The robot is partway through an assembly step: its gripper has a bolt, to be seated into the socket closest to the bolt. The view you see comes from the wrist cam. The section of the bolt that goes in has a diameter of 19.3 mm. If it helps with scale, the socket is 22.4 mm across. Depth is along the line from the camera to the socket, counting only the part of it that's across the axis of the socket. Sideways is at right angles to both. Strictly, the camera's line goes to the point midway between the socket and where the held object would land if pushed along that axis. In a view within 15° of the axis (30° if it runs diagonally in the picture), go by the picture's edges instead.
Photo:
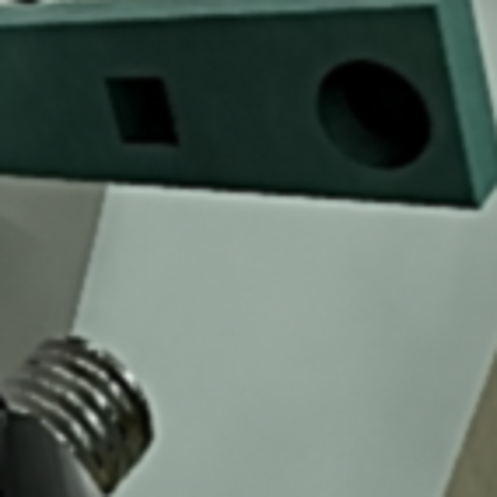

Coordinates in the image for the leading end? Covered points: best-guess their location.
(101, 390)
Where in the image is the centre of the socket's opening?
(371, 115)
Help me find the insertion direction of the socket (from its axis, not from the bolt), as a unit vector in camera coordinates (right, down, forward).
[0.59, -0.34, 0.73]
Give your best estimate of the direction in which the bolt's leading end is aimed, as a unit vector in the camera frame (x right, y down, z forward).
[0.61, -0.41, 0.68]
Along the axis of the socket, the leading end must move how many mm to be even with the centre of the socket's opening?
86 mm
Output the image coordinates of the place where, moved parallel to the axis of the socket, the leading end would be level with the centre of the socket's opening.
(369, 113)
